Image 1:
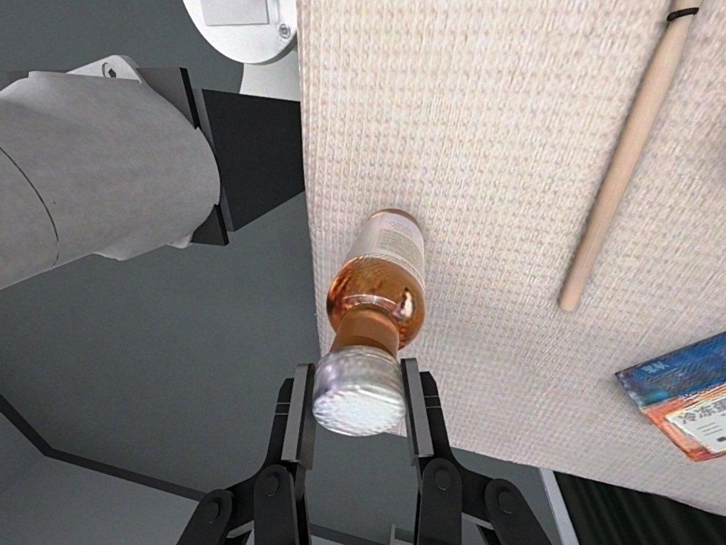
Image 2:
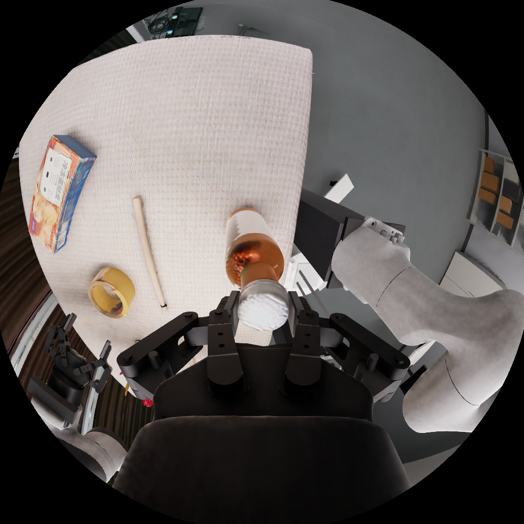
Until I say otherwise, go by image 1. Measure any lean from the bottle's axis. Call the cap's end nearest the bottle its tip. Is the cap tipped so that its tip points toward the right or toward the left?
Its tip points toward the left.

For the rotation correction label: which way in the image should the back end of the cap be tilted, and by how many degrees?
Left, 13°

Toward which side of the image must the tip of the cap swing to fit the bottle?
Right

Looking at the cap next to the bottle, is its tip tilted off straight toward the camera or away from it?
Its tip is tilted off toward the camera.

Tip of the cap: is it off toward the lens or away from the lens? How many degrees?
Toward the lens, 2°
